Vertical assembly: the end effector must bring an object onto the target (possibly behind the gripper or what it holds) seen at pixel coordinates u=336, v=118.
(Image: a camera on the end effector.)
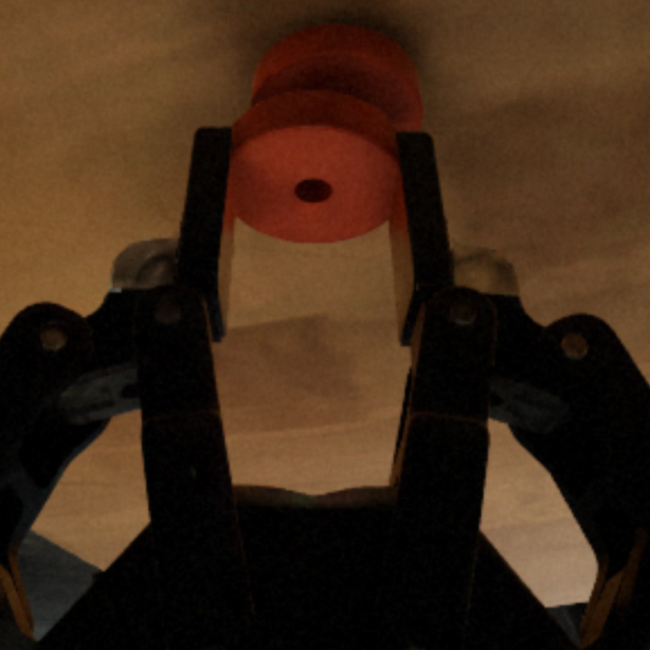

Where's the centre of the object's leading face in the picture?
(314, 152)
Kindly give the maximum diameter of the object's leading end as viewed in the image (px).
180
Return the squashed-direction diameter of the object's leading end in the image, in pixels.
121
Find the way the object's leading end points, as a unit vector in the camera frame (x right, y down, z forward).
[0.03, -0.78, 0.62]
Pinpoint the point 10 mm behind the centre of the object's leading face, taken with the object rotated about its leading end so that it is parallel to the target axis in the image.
(313, 189)
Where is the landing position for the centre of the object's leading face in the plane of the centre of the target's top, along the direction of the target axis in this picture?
(314, 119)
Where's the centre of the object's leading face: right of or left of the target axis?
left
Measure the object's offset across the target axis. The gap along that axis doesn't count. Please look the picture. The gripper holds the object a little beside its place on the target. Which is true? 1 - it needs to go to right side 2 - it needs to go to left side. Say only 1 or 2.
1
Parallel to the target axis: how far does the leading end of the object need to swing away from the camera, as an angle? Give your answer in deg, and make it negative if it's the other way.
1
